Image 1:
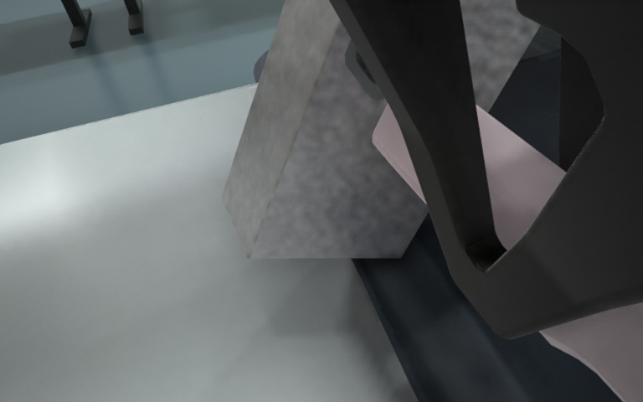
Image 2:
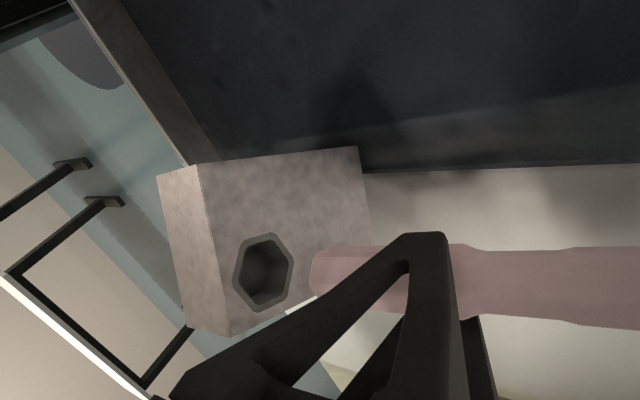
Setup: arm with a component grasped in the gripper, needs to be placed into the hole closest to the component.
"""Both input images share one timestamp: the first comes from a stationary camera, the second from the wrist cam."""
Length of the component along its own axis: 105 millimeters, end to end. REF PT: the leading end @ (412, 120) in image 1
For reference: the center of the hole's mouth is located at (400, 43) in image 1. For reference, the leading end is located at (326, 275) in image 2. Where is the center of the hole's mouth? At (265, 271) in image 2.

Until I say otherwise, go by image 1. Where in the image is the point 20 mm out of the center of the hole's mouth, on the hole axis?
(447, 73)

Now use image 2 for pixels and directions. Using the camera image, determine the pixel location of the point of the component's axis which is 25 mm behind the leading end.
(381, 277)

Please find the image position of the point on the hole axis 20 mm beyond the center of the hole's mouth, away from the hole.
(299, 273)

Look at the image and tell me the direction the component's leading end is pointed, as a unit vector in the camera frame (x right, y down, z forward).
[-0.74, 0.10, 0.66]

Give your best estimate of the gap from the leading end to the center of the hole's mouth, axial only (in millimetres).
22

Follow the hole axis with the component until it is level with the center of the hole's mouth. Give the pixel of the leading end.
(288, 273)

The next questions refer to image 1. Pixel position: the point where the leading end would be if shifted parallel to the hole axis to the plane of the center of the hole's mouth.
(367, 82)

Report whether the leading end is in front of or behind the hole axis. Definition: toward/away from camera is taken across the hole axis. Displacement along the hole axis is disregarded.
In front

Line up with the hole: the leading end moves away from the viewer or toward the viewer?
Away

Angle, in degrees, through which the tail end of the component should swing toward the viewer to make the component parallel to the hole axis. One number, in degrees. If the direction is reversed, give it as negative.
0.9

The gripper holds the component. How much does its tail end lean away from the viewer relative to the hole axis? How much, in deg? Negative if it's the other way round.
0.9

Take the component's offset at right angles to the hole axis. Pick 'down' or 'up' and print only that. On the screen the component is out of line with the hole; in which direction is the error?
down

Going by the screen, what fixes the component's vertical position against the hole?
Bring it higher

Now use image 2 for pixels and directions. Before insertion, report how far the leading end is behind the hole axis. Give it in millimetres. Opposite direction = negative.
13
